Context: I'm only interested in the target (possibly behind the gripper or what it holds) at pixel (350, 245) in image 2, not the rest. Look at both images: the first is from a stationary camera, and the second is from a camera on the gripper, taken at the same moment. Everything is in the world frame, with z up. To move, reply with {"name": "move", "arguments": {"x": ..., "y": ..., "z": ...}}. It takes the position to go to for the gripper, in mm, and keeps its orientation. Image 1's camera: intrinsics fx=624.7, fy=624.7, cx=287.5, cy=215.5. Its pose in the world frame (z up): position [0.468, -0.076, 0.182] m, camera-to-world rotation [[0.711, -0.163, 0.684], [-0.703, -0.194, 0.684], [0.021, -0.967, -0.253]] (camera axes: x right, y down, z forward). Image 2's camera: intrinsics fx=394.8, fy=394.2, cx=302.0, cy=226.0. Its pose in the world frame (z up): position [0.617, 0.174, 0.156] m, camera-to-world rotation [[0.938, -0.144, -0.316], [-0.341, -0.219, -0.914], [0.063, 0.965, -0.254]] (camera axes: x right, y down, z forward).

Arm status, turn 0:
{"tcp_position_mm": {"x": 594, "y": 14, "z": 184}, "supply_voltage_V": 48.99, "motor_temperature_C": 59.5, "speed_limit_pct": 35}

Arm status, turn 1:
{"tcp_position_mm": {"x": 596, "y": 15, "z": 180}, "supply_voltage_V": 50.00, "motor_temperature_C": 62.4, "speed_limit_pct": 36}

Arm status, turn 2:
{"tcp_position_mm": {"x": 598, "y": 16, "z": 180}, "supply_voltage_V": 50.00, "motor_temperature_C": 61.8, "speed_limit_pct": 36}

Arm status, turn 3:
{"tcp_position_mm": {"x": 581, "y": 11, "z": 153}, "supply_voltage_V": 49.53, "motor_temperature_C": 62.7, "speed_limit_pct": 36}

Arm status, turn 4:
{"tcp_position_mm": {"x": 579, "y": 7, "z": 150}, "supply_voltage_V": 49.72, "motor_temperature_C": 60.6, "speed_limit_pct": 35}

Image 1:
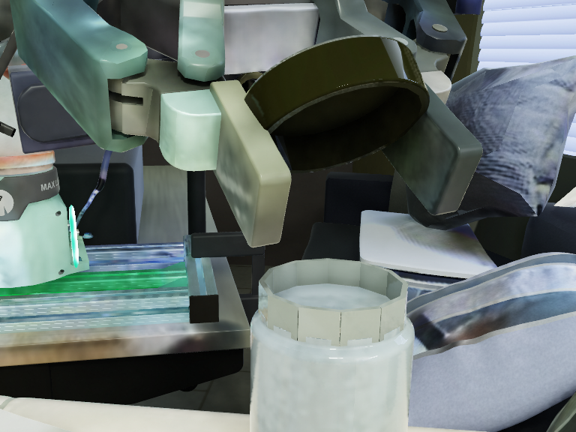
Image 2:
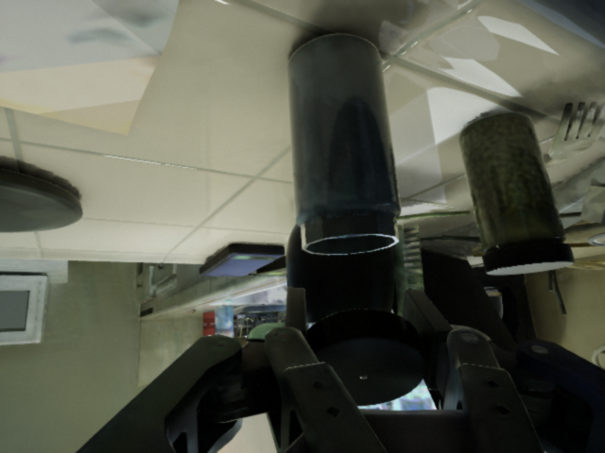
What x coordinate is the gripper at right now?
579
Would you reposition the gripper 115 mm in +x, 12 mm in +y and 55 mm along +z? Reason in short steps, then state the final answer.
Now at {"x": 579, "y": 7, "z": 150}
Move by {"x": 115, "y": 12, "z": 55}
x: 579 + 115 = 694
y: 7 + 12 = 19
z: 150 + 55 = 205
Answer: {"name": "move", "arguments": {"x": 694, "y": 19, "z": 205}}
